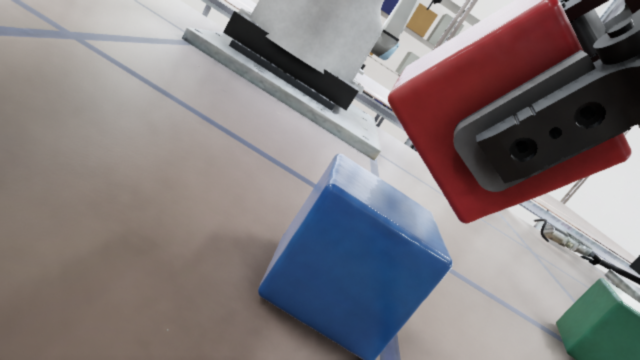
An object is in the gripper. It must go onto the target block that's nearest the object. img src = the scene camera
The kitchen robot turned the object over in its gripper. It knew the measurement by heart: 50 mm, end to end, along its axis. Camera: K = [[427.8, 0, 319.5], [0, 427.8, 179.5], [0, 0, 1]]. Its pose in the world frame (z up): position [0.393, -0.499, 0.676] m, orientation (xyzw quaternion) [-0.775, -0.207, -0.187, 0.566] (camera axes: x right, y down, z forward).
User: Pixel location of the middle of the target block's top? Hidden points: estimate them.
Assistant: [389, 198]
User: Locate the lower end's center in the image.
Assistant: [428, 140]
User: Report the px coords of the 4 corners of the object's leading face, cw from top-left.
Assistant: [401, 70], [460, 170], [461, 228], [382, 97]
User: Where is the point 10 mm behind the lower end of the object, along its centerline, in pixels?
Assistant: [454, 127]
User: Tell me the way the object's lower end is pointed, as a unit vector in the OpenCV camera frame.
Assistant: [-0.79, 0.42, 0.44]
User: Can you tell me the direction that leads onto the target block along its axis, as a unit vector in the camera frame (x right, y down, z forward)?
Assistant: [-0.52, 0.80, 0.29]
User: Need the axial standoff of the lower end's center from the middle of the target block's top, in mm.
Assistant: 26.0
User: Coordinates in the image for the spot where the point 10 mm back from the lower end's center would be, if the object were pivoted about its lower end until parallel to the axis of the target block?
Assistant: [445, 116]
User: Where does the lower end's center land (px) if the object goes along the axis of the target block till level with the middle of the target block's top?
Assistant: [386, 198]
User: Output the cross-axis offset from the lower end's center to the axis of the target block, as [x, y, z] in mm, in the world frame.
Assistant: [1.4, 1.9, 0.0]
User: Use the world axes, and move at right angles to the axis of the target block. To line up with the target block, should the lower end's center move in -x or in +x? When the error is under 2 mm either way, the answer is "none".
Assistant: none
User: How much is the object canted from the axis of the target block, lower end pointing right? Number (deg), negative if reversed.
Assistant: -27.2
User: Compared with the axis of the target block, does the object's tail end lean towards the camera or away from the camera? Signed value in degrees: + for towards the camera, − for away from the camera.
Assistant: 8.1
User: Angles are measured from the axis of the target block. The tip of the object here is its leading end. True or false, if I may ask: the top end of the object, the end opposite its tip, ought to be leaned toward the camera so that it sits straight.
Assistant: False
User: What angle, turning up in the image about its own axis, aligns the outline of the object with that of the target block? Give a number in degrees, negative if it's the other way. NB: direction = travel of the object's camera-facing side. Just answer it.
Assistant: -2.1
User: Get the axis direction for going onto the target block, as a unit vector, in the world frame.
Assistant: [0.00, 0.00, -1.00]
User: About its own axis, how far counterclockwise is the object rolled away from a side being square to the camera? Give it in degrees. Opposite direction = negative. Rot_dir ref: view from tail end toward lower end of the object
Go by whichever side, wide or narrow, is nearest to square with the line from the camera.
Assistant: 14.7
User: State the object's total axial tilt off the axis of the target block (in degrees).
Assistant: 28.3
